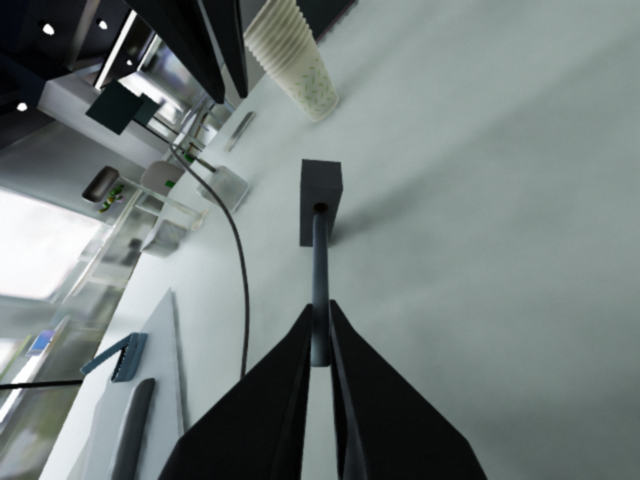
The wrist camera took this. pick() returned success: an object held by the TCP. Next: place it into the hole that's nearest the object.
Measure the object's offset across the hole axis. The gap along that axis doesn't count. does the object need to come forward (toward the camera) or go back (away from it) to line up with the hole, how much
forward, 8 mm
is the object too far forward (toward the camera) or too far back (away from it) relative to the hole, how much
too far back, 8 mm
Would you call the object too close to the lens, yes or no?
No
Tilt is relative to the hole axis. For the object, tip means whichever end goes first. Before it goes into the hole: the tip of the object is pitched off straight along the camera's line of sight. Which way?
Away from the lens
